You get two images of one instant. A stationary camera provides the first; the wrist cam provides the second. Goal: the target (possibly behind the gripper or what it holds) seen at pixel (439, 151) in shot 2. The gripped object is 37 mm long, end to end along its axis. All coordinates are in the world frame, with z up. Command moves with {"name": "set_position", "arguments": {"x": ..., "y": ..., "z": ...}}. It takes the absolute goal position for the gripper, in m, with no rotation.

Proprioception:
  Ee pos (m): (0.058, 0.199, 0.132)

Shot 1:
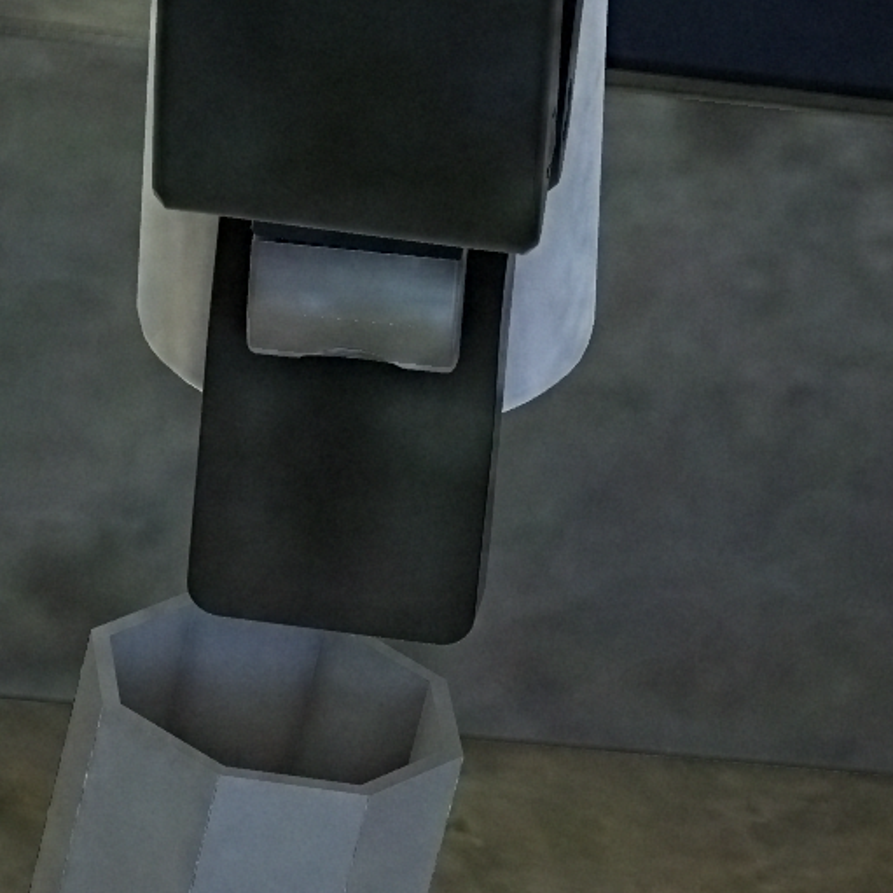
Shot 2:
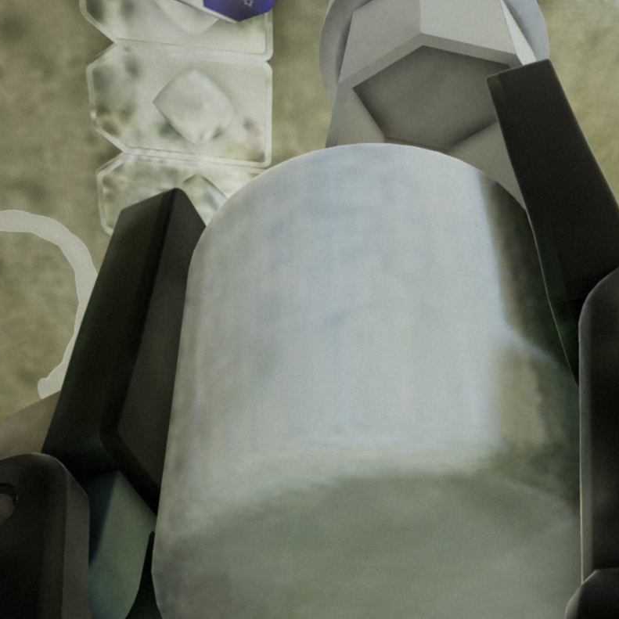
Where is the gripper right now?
(0.058, 0.199, 0.132)
